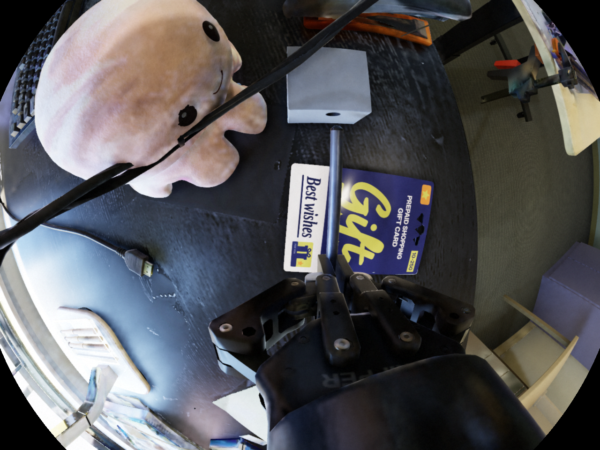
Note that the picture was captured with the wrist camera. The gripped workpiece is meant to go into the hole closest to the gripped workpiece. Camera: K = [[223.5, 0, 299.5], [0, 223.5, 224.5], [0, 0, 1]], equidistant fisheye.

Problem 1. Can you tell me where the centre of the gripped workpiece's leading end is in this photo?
(336, 125)
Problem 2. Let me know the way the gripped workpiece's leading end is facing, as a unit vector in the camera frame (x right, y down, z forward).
[0.00, -0.95, -0.31]
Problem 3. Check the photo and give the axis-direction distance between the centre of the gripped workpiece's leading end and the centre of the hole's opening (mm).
9.6
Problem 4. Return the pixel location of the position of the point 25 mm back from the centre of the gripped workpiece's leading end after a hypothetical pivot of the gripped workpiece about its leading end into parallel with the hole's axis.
(338, 162)
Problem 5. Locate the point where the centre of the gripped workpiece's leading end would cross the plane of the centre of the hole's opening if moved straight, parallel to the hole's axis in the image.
(336, 111)
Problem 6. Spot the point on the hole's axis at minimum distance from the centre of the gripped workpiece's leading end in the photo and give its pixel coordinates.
(333, 127)
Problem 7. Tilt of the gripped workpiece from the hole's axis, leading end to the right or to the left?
Right
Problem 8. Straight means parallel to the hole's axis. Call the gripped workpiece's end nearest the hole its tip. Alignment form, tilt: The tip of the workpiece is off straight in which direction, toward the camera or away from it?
The tip is off straight by 4° toward the camera.
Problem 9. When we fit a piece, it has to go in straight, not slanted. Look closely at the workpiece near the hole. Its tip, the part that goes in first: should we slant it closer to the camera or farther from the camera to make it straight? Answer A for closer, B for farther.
B
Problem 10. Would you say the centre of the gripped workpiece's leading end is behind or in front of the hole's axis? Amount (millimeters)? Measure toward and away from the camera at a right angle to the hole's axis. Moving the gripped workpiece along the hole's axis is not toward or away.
Hard to tell from this view: probably between 15.0 mm in front and 2.0 mm in front. A closer look or another angle would help.
